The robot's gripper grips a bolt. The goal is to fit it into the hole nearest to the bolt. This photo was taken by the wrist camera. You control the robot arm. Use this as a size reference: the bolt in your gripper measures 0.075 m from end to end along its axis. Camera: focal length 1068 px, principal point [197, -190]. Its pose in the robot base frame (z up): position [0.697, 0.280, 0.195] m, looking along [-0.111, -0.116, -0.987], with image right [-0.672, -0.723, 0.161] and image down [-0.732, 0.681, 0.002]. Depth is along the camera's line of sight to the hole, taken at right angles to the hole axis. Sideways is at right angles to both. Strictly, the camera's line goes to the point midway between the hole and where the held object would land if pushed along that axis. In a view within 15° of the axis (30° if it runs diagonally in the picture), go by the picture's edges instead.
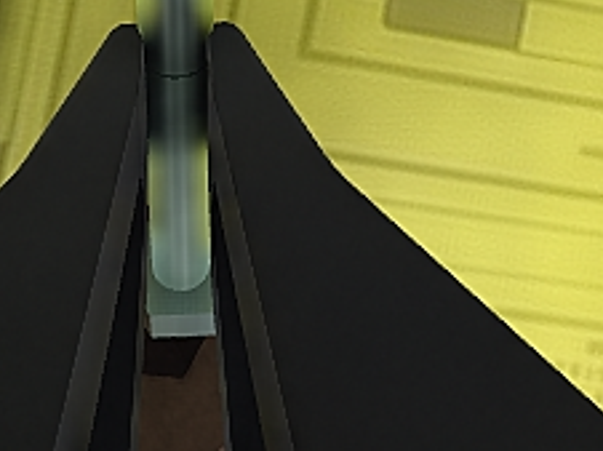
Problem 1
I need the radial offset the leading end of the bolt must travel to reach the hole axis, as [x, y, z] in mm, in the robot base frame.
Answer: [1.7, -0.1, -1.6]

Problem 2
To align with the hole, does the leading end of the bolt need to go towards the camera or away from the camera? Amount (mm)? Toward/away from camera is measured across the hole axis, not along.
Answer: Away, 1.3 mm

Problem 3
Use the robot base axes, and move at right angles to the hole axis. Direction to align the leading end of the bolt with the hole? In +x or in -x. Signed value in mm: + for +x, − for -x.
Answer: 1.7

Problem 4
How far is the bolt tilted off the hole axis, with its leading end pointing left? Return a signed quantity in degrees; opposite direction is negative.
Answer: -14

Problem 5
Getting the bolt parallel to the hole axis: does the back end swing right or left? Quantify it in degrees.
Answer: Right, 14°

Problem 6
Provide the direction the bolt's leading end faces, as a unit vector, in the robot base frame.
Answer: [-0.68, 0.50, -0.54]

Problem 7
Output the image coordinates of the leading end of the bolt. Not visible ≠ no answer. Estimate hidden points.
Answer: [181, 289]

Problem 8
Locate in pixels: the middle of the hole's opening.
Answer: [151, 320]

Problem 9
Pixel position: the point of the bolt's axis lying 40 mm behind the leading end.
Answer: [176, 62]

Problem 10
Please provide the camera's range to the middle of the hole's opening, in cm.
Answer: 15.5 cm

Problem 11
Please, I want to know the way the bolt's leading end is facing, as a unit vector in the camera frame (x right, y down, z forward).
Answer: [0.01, 0.83, 0.55]

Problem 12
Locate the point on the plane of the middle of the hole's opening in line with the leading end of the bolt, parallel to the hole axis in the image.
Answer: [160, 336]

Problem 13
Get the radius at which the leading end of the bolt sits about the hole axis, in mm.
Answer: 2.3 mm
